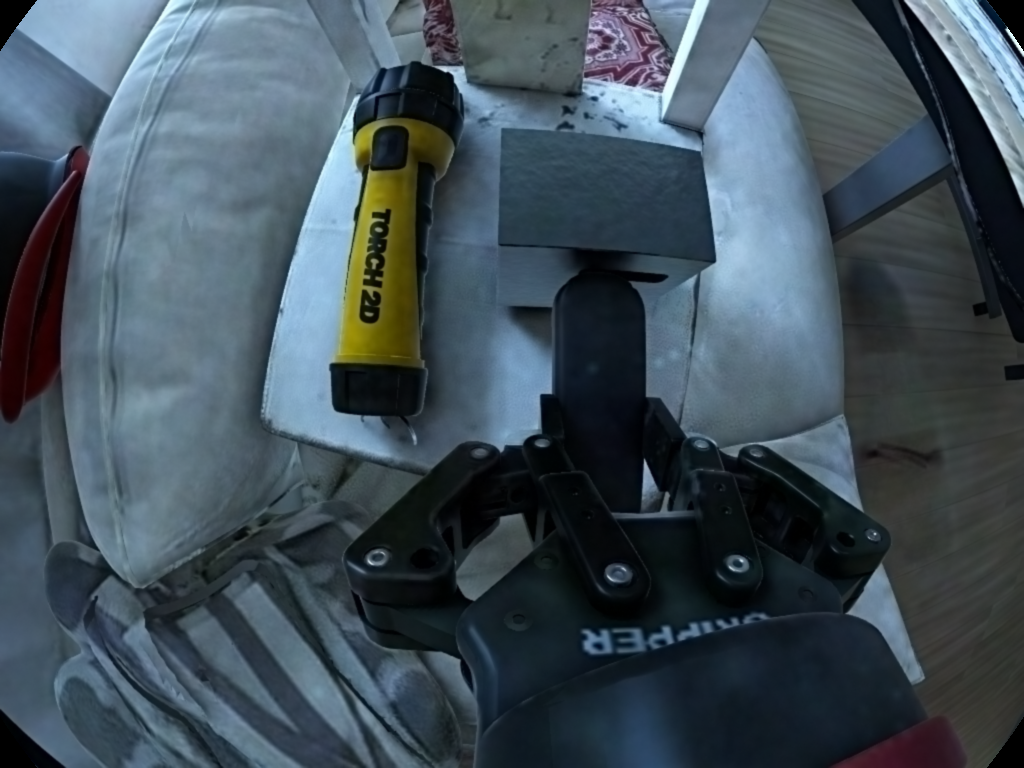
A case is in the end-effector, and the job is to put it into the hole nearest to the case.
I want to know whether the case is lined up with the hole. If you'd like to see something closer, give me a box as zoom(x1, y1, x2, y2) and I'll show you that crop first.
zoom(400, 210, 750, 560)
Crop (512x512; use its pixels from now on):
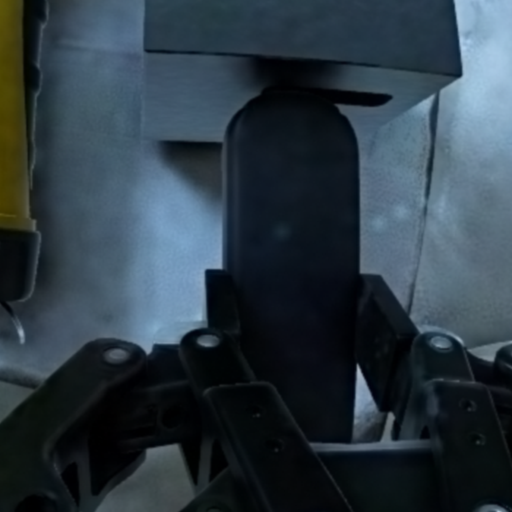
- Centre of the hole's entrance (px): (326, 96)
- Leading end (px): (289, 93)
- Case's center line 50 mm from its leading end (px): (291, 272)
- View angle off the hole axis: 73°
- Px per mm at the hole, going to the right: 3.4
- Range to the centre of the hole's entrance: 18.1 cm
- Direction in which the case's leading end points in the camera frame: [0.00, -1.00, -0.02]
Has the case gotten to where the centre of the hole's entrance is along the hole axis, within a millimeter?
Yes
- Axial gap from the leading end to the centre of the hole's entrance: 0.7 mm
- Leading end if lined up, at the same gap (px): (326, 98)
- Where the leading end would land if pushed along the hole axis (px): (289, 91)
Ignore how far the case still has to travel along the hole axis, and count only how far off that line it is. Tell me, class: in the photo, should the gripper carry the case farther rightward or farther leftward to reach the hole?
It should carry it farther rightward.
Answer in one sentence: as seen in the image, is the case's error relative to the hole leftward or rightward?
Its error is leftward.
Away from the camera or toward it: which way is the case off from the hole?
toward
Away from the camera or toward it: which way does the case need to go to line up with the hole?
away
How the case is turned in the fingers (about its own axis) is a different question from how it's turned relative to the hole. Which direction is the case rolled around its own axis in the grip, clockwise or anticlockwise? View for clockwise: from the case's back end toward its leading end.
Clockwise
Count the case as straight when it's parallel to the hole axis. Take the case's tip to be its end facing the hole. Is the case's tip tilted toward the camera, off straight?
Yes.
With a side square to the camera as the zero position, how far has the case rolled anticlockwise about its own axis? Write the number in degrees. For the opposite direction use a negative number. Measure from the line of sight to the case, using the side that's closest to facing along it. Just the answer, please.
-17
